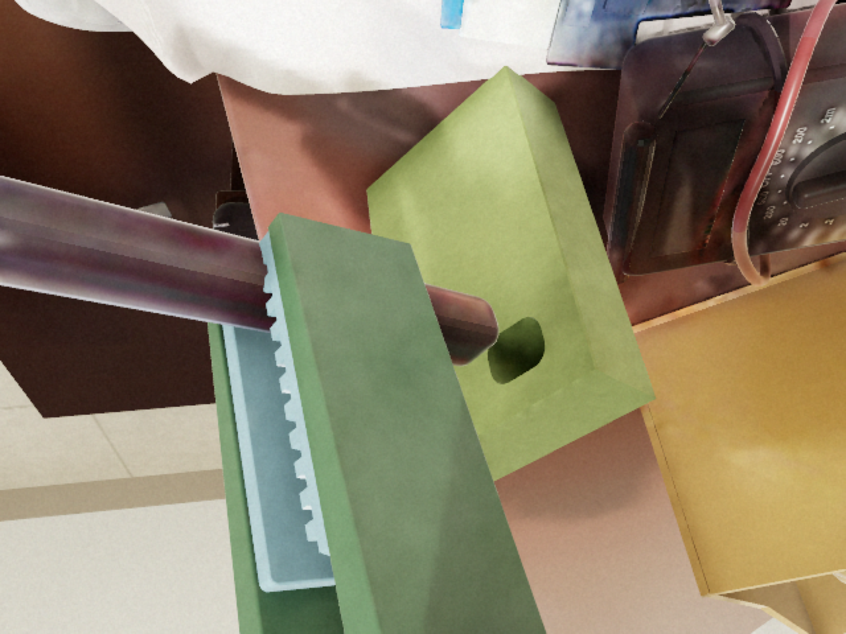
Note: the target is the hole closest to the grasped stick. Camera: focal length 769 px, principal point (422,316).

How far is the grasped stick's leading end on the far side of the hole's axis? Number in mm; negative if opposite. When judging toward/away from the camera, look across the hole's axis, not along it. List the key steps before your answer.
Leading end at (481,334), hole at (515,350)
Gap along the axis ≈ 11.7 mm
Pushed straight in, it lands at (522,353)
Its miss has a component of 7.5 px nearer to the camera
Scale that way ≈ 3.64 px/mm
Offset = 7.5 / 3.64 = 2.1 mm
So: -2.1
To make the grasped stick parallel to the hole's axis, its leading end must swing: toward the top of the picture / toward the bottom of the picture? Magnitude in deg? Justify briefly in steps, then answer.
Leading end at (481,334)
50 mm back along its center line: (230,281)
If it were straight, that would be at (251,228)
The difference has a component of 57.0 px toward the bottom of the picture
At about 6.8 px/mm, that's 57.0 / 6.8 = 8.4 mm
Its tail end leans asin(8.4 / 50) = 10° that way, so its leading end points toward the top of the picture
So: Down, 10 deg
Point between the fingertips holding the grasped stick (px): (309,281)
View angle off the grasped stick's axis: 49 deg
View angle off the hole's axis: 45 deg
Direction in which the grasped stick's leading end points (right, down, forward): [0.79, 0.17, 0.59]
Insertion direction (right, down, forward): [0.72, 0.33, 0.61]
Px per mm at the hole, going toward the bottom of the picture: 5.1
